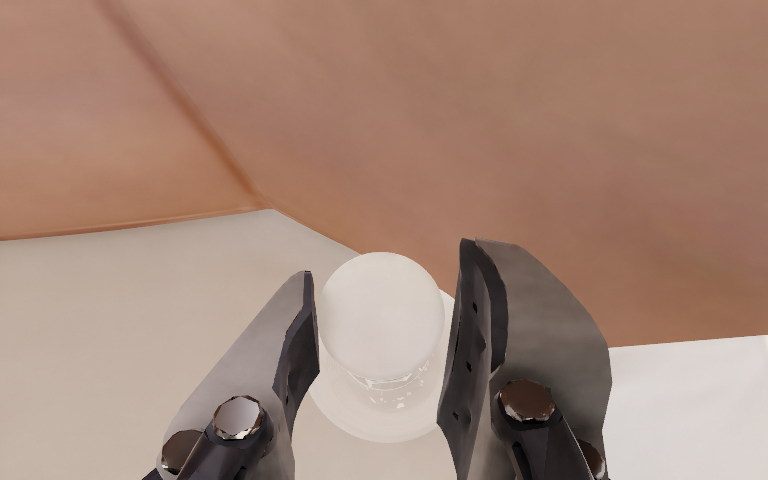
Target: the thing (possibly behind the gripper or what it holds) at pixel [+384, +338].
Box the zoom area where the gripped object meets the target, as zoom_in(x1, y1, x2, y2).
zoom_in(290, 250, 480, 440)
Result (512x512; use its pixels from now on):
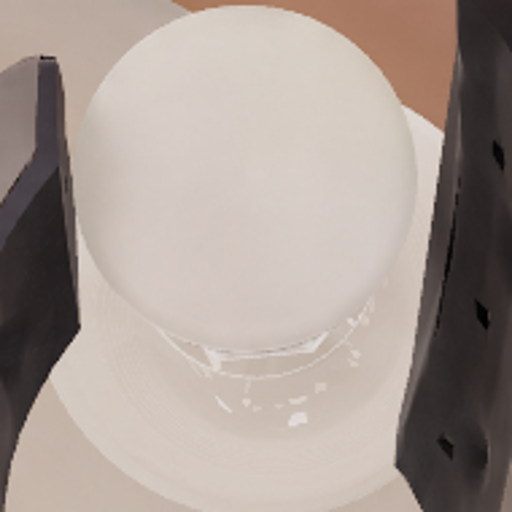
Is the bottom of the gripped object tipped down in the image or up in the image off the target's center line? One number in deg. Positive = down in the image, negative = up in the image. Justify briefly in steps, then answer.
Bottom at [246, 189]
20 mm back along its center line: [242, 169]
If it were straight, that would be at [244, 165]
The difference has a component of 4.1 px down in the image
At about 11.38 px/mm, that's 4.1 / 11.38 = 0.4 mm
Its rear end leans asin(0.4 / 20) = 1° that way, so its bottom points up in the image
Final answer: -1
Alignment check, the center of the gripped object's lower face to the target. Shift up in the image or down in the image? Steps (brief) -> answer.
Bottom at [246, 189], target at [255, 239]
Gap along the axis ≈ 8.1 mm
Pushed straight on, it lands at [247, 197]
Its miss has a component of 41.8 px up in the image
Scale that way ≈ 9.44 px/mm
Offset = 41.8 / 9.44 = 4.4 mm
Final answer: down
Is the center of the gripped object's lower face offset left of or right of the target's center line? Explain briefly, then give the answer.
Bottom at [246, 189], target at [255, 239]
Gap along the axis ≈ 8.1 mm
Pushed straight on, it lands at [247, 197]
Its miss has a component of 7.6 px left
Scale that way ≈ 9.33 px/mm
Offset = 7.6 / 9.33 = 0.8 mm
Final answer: left
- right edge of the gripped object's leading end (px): [405, 189]
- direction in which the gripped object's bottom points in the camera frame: [0.01, 0.24, 0.97]
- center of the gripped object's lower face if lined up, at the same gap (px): [254, 233]
